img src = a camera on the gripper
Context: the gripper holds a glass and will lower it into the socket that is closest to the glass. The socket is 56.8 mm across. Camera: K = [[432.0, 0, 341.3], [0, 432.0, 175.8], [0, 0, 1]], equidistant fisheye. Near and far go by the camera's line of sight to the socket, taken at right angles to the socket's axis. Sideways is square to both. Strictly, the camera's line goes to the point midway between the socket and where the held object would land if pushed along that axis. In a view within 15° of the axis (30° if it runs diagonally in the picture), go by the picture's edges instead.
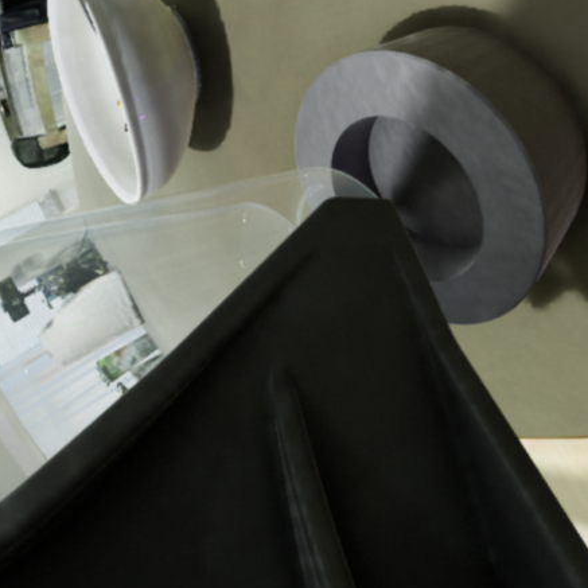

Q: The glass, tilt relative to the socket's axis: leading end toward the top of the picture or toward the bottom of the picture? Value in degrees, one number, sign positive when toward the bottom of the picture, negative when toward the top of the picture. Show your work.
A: Leading end at (349, 262)
50 mm back along its center line: (160, 367)
If it were straight, that would be at (177, 392)
The difference has a component of 30.5 px toward the top of the picture
At about 5.15 px/mm, that's 30.5 / 5.15 = 5.9 mm
Its back end leans asin(5.9 / 50) = 7° that way, so its leading end points toward the bottom of the picture
Final answer: 7
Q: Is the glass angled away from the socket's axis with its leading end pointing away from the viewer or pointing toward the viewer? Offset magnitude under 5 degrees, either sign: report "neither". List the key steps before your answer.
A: If it were straight, the glass would be seen about 58° from end-on
It's seen about 58° from end-on
Its back end leans 58 - 58 = 0°
Final answer: neither
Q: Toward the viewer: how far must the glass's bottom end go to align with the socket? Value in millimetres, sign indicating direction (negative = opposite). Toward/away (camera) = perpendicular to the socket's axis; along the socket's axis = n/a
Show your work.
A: Leading end at (349, 262), socket at (399, 204)
Gap along the axis ≈ 32.5 mm
Pushed straight in, it lands at (424, 201)
Its miss has a component of 21.5 px toward the viewer
Scale that way ≈ 2.31 px/mm
Offset = 21.5 / 2.31 = 9.3 mm
Final answer: -9.3
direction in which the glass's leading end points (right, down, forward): [0.74, -0.33, 0.59]
